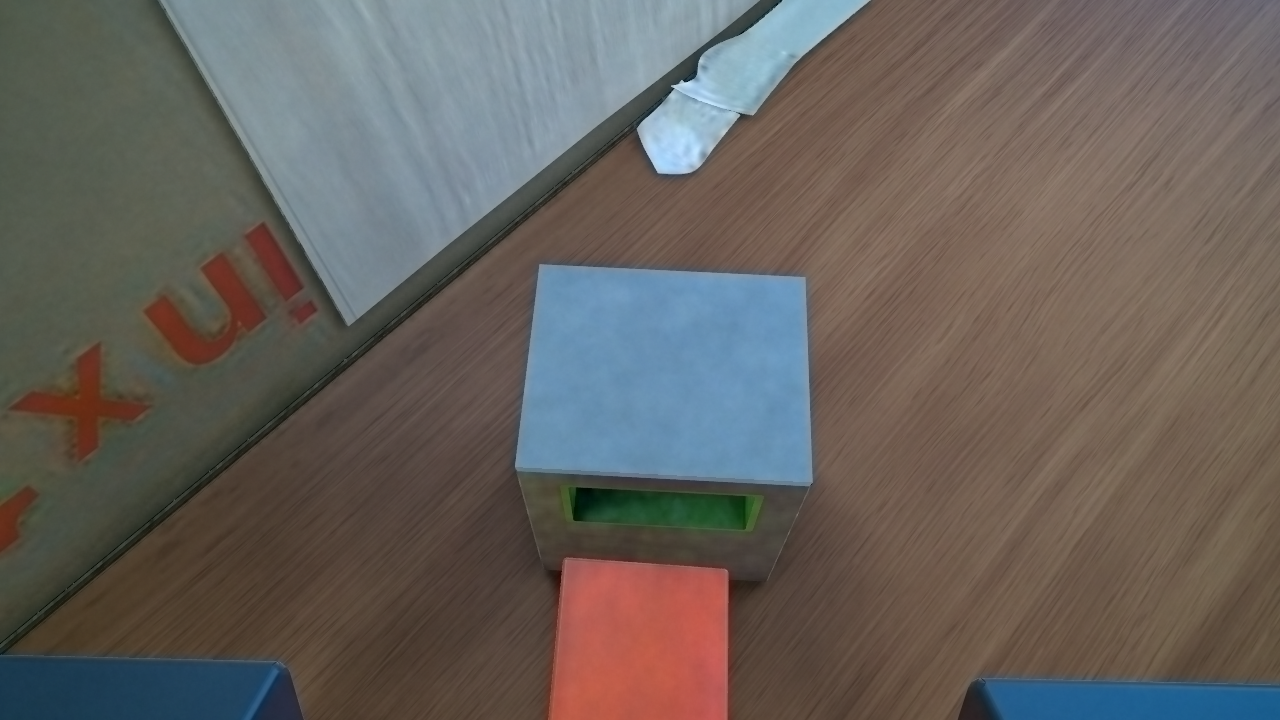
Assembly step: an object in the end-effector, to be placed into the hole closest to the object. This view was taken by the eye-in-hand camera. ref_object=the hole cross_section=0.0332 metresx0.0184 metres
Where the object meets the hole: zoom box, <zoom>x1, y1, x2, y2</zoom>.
<zoom>430, 330, 820, 720</zoom>
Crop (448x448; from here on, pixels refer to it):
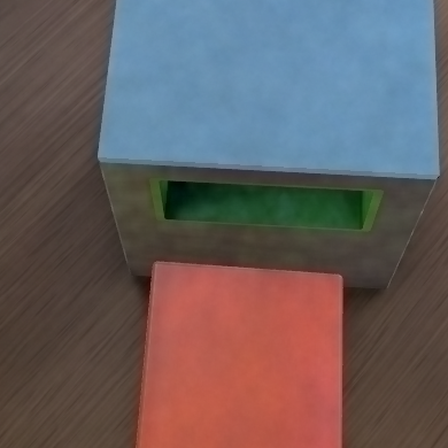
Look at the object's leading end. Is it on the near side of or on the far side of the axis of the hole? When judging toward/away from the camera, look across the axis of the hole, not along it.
near side
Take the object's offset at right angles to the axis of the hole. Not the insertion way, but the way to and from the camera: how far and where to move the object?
3.0 mm farther from the camera
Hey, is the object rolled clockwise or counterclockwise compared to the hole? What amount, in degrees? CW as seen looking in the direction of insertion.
3.7° clockwise
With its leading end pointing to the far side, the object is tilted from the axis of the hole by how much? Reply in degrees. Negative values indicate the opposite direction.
0.9
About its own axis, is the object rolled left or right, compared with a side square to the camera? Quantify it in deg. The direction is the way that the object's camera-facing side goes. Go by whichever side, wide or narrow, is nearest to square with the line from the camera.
3.6° right
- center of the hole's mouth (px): x=264, y=206
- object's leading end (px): x=245, y=280
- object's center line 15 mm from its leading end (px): x=240, y=380
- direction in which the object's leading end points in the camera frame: [0.05, -0.87, 0.49]
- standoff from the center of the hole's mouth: 13.1 mm
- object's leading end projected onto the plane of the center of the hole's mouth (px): x=249, y=198
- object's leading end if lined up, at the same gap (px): x=261, y=286
